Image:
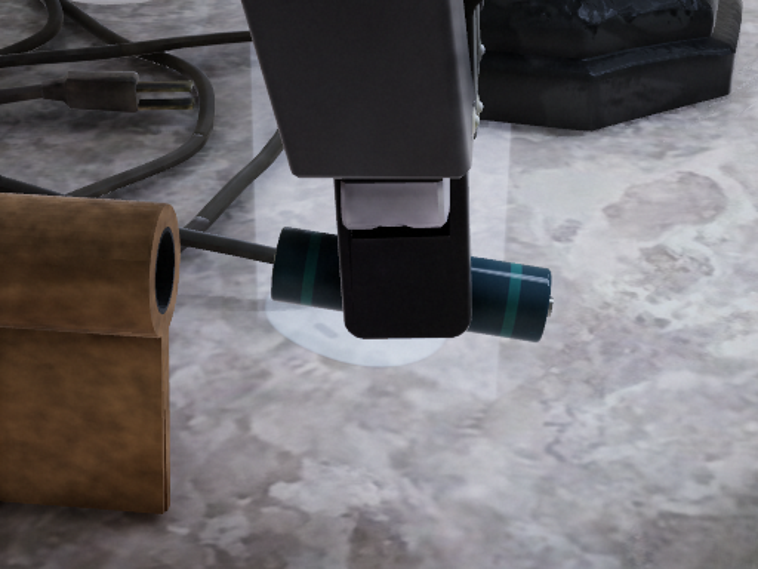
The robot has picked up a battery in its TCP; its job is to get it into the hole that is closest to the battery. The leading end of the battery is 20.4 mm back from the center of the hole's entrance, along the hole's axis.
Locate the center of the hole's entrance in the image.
(165, 270)
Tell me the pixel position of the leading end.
(274, 263)
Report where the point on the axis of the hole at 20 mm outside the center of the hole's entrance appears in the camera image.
(273, 277)
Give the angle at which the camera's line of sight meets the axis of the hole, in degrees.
77
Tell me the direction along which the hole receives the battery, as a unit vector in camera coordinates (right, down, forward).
[-0.99, -0.06, 0.09]
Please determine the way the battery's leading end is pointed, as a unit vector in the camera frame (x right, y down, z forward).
[-0.99, -0.16, 0.00]
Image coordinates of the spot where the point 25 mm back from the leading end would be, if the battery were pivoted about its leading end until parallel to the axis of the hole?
(413, 271)
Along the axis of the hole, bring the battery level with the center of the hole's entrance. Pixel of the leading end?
(163, 255)
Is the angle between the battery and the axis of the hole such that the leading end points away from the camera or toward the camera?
toward
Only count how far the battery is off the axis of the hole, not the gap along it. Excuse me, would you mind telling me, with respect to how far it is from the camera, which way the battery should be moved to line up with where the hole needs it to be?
Farther from the camera
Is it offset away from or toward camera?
Toward
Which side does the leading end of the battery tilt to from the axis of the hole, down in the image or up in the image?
up
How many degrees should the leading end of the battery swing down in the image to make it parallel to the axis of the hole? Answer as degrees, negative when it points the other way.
5
